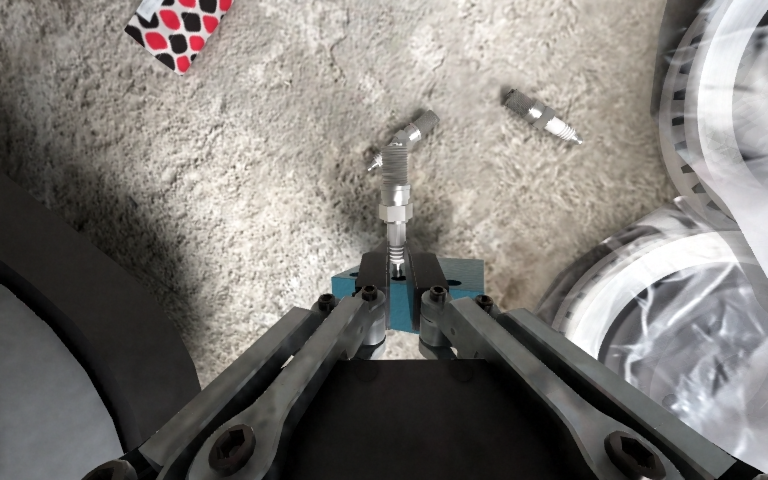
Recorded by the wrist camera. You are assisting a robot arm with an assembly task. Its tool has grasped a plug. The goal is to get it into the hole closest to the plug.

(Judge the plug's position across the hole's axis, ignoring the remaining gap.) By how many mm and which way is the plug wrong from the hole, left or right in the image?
2 mm left
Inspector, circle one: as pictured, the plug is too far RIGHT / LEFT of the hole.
Left
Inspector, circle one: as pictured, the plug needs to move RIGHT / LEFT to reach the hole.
Right
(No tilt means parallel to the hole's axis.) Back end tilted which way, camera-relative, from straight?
Toward the camera.
